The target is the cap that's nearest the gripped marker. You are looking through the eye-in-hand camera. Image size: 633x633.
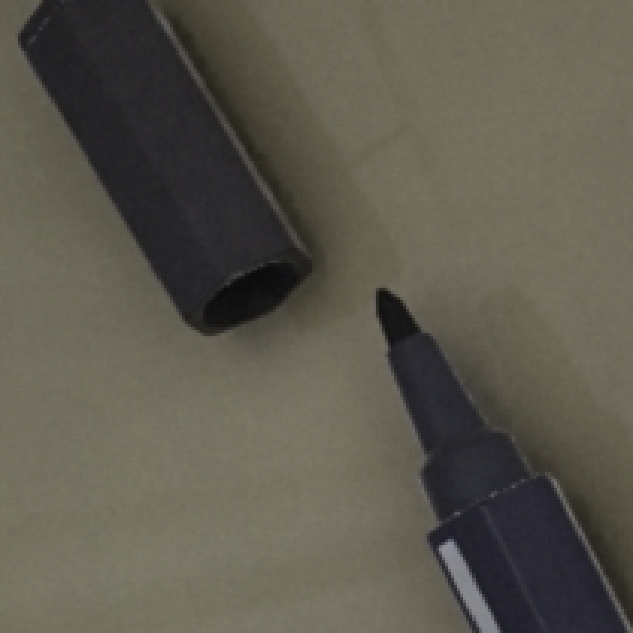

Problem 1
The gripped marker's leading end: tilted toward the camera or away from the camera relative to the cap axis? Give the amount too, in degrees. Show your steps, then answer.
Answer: If it were straight, the gripped marker would be seen about 70° from end-on
It's seen about 75° from end-on
Its tail end leans 75 - 70 = 5° away from the camera, so its leading end points toward the camera
Answer: toward, 5 deg

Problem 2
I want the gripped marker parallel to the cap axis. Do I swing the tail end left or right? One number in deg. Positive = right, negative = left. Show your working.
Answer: Leading end at (378, 286)
20 mm back along its center line: (504, 536)
If it were straight, that would be at (522, 522)
The difference has a component of 21.5 px left
At about 14.08 px/mm, that's 21.5 / 14.08 = 1.5 mm
Its tail end leans asin(1.5 / 20) = 4° that way, so its leading end points right
Answer: 4

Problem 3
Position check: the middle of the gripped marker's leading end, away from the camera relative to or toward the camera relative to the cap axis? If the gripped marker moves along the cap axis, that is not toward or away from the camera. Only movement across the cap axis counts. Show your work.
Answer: Leading end at (378, 286), cap at (250, 294)
Gap along the axis ≈ 7.6 mm
Pushed straight in, it lands at (324, 198)
Its miss has a component of 46.0 px toward the camera
Scale that way ≈ 5.32 px/mm
Offset = 46.0 / 5.32 = 8.6 mm
Answer: toward
